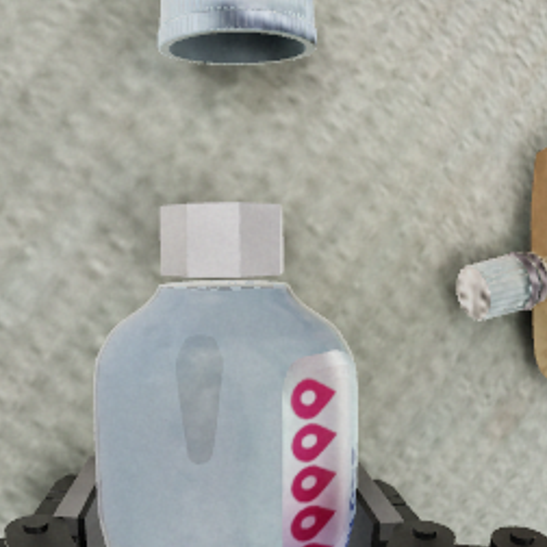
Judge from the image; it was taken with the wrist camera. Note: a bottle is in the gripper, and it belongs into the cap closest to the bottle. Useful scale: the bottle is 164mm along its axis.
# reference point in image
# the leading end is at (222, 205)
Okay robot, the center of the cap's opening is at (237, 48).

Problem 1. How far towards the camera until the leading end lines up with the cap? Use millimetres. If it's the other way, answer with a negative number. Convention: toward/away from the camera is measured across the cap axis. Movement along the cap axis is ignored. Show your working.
Leading end at (222, 205), cap at (237, 48)
Gap along the axis ≈ 31.3 mm
Pushed straight in, it lands at (222, 52)
Its miss has a component of 4.4 px away from the camera
Scale that way ≈ 1.1 px/mm
Offset = 4.4 / 1.1 = 4.0 mm
So: 4.0
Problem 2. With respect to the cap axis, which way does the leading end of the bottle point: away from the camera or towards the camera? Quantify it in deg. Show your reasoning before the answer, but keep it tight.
If it were straight, the bottle would be seen about 91° from end-on
It's seen about 88° from end-on
Its back end leans 91 - 88 = 3° towards the camera, so its leading end points away from the camera
So: 3 degrees away
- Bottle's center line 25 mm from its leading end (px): (223, 328)
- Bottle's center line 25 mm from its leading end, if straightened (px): (223, 326)
